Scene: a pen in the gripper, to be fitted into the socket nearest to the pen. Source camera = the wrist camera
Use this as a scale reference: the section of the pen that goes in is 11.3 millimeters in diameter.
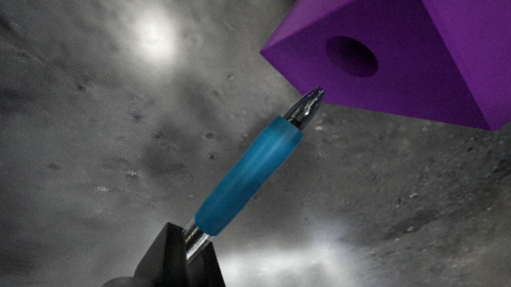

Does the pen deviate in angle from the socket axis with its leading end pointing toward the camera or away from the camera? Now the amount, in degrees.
Away, 0.3°
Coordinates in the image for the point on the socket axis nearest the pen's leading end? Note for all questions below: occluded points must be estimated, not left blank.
[326, 85]
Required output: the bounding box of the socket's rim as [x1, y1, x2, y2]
[325, 35, 378, 77]
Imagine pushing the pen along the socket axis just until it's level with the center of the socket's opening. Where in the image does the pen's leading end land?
[342, 65]
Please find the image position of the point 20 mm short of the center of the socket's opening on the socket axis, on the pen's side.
[291, 125]
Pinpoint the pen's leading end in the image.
[321, 89]
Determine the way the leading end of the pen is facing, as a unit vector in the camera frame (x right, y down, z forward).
[0.60, -0.76, -0.23]
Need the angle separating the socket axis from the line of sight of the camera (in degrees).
63.6°
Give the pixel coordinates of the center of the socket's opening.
[349, 58]
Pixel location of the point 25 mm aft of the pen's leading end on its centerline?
[262, 159]
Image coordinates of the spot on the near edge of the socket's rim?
[362, 43]
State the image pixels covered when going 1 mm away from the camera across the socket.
2.4
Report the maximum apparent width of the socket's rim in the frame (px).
59 px
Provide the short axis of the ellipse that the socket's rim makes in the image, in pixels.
33 px
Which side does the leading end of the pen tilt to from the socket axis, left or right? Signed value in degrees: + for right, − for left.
-0.5
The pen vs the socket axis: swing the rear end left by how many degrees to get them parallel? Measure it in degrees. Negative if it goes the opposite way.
0.5
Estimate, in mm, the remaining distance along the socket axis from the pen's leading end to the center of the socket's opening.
7 mm
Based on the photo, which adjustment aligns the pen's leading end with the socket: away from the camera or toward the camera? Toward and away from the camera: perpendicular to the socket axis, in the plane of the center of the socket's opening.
Toward
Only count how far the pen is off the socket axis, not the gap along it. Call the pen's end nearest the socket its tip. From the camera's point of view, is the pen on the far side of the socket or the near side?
The far side
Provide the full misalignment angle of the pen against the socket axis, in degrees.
0.6°
